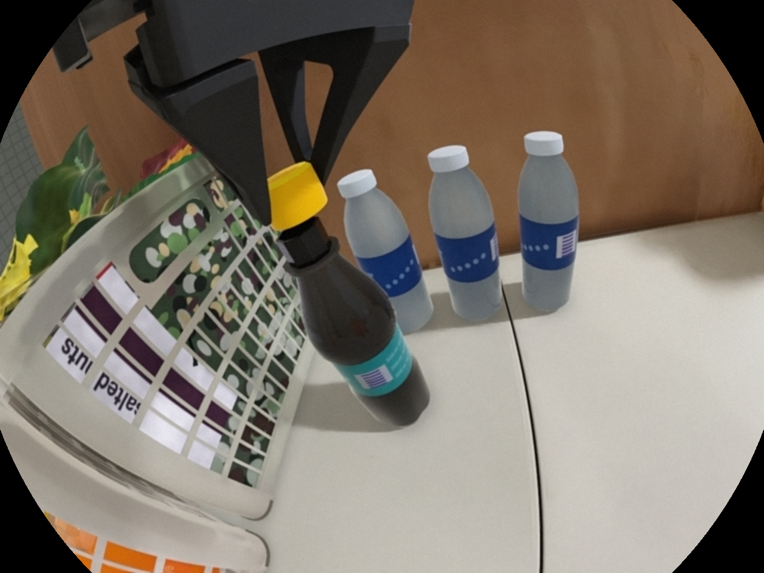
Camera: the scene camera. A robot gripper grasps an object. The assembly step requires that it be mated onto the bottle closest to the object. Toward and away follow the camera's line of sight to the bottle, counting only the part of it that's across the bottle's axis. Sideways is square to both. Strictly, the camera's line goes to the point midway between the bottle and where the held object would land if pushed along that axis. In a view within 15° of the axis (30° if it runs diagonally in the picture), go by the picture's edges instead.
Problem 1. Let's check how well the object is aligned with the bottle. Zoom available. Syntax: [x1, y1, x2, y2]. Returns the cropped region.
[280, 170, 380, 270]
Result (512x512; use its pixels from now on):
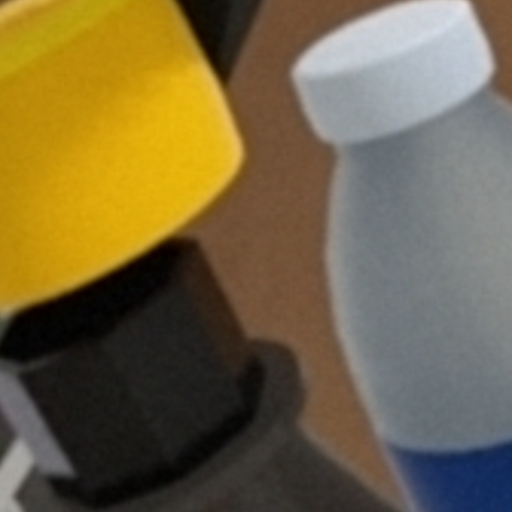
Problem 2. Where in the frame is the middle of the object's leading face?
(99,218)
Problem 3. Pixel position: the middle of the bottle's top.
(86,300)
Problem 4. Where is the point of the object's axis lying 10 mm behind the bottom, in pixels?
(47,120)
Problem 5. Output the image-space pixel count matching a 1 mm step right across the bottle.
11.0
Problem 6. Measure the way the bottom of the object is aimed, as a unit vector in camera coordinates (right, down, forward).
[0.33, 0.72, 0.61]
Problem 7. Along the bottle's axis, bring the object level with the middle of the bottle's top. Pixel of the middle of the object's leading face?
(135,285)
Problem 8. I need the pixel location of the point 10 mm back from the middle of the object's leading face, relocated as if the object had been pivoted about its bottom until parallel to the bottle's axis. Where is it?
(48,119)
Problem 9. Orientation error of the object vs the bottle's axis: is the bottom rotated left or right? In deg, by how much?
0°
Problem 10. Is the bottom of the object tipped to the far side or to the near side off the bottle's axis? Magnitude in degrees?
1° to the far side
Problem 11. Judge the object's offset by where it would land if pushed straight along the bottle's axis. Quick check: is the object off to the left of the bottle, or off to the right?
It's off to the right.
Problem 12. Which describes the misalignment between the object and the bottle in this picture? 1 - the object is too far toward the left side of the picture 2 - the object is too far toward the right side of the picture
2
